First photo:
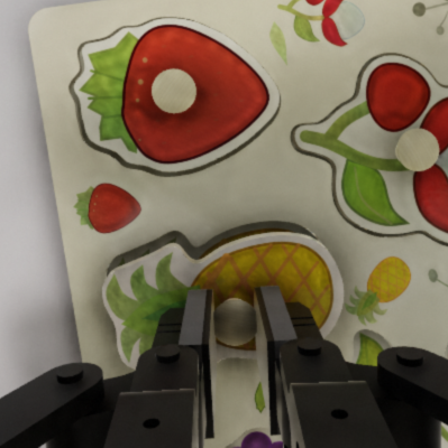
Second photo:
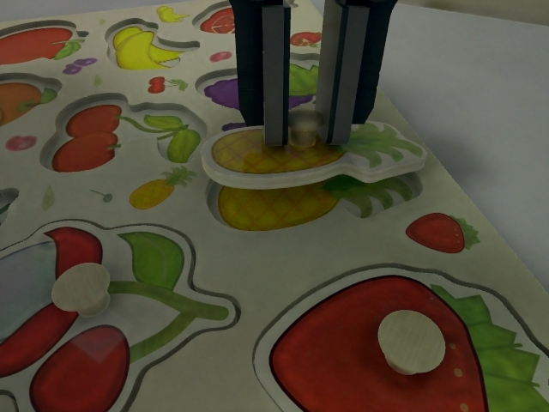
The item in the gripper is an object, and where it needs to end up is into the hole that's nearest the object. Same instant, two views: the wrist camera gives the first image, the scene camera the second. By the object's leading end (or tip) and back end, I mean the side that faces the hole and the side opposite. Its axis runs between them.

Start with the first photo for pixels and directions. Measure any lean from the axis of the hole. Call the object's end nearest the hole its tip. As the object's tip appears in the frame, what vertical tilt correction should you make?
Tip tilted down
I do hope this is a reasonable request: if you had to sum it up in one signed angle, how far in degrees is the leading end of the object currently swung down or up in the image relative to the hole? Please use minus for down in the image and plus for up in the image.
+11°
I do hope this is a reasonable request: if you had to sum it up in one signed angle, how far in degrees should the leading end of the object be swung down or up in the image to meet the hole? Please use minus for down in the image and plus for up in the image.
-11°
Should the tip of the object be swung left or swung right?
It should be swung left.
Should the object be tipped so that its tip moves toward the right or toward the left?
Its tip should move toward the left.
